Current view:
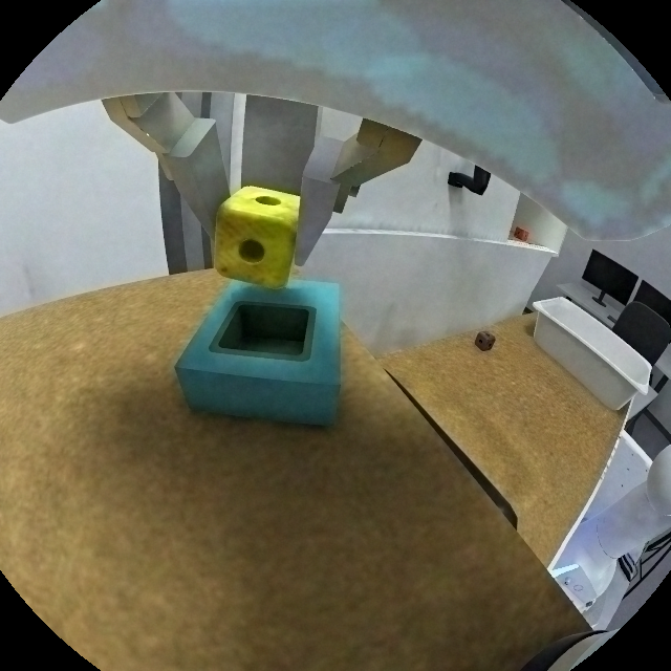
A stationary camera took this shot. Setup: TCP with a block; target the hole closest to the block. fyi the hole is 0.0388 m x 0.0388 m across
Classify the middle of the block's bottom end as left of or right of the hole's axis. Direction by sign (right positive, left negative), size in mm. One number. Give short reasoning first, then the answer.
Lower end at (258, 265), hole at (266, 326)
Gap along the axis ≈ 21.7 mm
Pushed straight in, it lands at (259, 302)
Its miss has a component of 6.5 px left
Scale that way ≈ 1.9 px/mm
Offset = 6.5 / 1.9 = 3.4 mm
=> -3.4
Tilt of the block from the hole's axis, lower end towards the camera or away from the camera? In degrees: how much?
Away, 11°
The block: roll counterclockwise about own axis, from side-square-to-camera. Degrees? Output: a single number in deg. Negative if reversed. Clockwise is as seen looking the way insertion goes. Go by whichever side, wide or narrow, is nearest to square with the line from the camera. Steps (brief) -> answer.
Across its lower end, its midline runs from (226, 258) to (291, 273)
Square to the camera, that would run from (224, 262) to (291, 269)
So it's rolled about 12° clockwise
=> -12
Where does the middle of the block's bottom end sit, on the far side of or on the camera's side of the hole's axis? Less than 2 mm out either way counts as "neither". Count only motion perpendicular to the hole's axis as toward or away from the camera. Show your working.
Lower end at (258, 265), hole at (266, 326)
Gap along the axis ≈ 21.7 mm
Pushed straight in, it lands at (259, 302)
Its miss has a component of 24.8 px away from the camera
Scale that way ≈ 1.0 px/mm
Offset = 24.8 / 1.0 = 24.8 mm
=> Far side
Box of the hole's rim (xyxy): [216, 304, 309, 356]
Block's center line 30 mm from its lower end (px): (266, 213)
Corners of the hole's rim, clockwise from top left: (240, 304), (309, 309), (302, 356), (216, 347)
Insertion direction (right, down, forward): [-0.10, 0.81, 0.58]
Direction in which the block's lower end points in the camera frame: [-0.27, 0.68, 0.68]
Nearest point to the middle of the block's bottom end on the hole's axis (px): (265, 286)
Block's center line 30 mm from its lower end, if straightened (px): (258, 209)
